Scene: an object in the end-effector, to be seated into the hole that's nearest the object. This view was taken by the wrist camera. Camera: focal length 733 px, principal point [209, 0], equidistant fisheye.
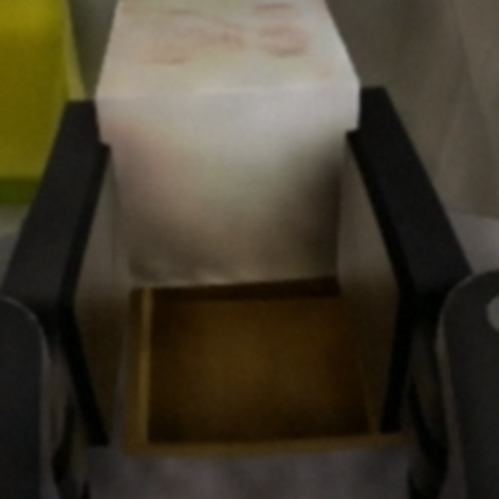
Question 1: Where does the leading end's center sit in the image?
[231, 216]
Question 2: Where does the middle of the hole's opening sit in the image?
[262, 333]
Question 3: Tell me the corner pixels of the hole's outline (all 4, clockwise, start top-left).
[146, 242], [361, 236], [400, 430], [137, 443]
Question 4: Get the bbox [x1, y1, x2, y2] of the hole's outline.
[137, 236, 400, 443]
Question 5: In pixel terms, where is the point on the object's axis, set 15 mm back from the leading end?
[227, 127]
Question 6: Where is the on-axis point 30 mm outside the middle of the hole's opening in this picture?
[277, 196]
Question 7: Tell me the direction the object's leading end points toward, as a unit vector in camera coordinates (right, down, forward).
[0.05, 0.93, 0.37]
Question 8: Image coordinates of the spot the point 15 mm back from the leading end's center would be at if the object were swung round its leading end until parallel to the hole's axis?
[234, 140]
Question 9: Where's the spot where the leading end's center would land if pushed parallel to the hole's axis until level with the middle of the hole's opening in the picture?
[229, 265]
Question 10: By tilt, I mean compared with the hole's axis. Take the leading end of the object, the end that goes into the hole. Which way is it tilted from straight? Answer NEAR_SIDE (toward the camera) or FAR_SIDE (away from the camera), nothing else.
NEAR_SIDE
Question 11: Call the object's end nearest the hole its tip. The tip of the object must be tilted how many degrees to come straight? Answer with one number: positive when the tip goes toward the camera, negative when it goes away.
-11°
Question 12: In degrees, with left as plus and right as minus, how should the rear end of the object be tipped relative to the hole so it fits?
-4°
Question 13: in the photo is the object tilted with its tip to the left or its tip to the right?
right
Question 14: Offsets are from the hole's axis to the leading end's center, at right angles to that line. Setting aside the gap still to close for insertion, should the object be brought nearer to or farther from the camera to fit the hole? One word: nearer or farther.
nearer
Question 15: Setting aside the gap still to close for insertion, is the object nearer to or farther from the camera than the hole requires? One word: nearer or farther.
farther
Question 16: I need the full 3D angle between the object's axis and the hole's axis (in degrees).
11
